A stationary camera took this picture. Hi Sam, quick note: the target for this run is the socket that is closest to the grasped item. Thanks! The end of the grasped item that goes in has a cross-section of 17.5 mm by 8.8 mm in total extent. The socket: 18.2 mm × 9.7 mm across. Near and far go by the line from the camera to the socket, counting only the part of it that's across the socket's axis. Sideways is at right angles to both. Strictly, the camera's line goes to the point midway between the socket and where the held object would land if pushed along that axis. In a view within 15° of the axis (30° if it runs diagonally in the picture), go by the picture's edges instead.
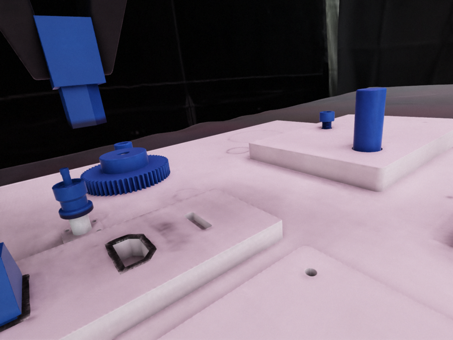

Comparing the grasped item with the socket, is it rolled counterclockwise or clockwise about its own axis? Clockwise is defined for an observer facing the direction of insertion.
Clockwise
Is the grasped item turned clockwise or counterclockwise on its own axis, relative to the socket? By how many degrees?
Clockwise, 3.5°
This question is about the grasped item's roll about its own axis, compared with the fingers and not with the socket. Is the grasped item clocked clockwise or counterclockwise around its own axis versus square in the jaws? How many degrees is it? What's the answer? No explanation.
Clockwise, 0.9°
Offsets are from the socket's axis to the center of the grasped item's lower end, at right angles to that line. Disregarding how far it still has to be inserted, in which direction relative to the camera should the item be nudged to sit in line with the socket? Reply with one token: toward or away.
away
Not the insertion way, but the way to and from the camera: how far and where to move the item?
4.7 mm farther from the camera
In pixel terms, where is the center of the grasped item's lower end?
(87,123)
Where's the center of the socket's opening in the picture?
(131,249)
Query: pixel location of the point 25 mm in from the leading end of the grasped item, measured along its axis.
(61,27)
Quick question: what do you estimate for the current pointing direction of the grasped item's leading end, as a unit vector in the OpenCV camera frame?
[0.10, 0.94, 0.32]
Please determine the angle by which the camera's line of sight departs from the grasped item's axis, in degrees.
85.0°
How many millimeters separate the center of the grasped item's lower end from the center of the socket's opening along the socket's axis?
47.3 mm
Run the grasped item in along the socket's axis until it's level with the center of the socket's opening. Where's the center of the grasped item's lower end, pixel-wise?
(124,259)
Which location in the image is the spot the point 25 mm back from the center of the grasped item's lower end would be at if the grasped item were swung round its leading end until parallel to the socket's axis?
(61,27)
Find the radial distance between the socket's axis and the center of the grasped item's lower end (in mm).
5.6 mm
